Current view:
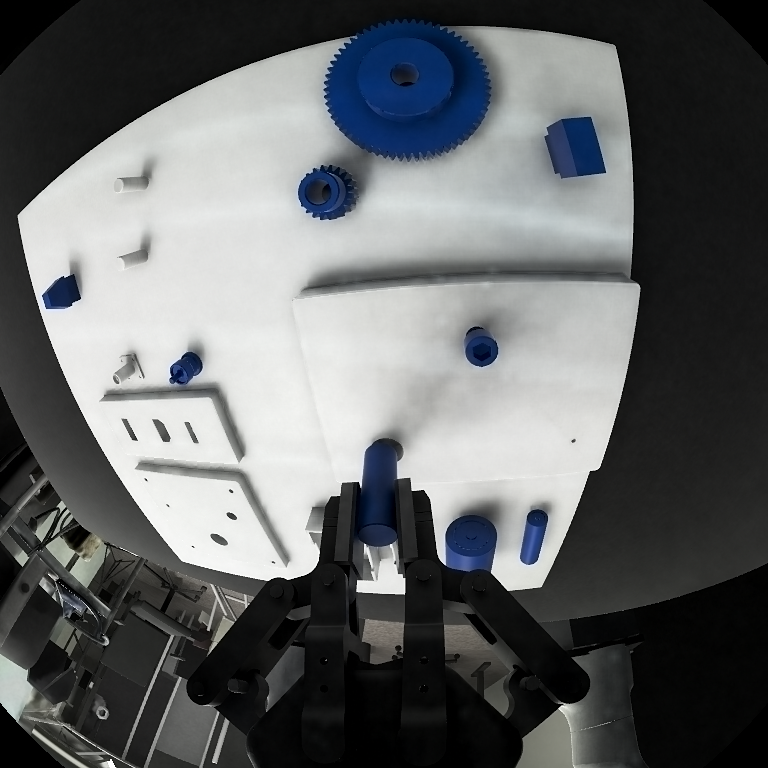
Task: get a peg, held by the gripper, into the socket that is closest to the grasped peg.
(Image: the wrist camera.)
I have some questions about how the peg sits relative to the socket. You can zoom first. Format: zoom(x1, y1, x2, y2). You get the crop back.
zoom(300, 390, 470, 560)
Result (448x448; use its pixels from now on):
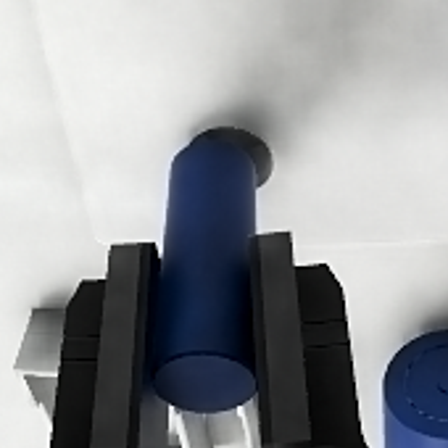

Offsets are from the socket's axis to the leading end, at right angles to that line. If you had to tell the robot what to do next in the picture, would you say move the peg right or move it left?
I'd say move it right.

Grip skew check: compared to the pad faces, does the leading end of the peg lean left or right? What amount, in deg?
0.7° right

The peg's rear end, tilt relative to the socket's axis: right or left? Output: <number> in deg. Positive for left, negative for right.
-5.1

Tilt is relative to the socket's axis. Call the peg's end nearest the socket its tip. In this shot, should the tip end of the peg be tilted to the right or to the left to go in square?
It should be tilted to the right.

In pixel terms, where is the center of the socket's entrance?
(229, 162)

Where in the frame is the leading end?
(212, 171)

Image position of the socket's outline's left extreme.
(185, 154)

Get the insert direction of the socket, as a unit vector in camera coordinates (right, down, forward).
[0.11, -0.49, 0.86]

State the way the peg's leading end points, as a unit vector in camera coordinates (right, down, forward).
[0.02, -0.48, 0.87]

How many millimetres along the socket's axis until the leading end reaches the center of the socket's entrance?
4 mm
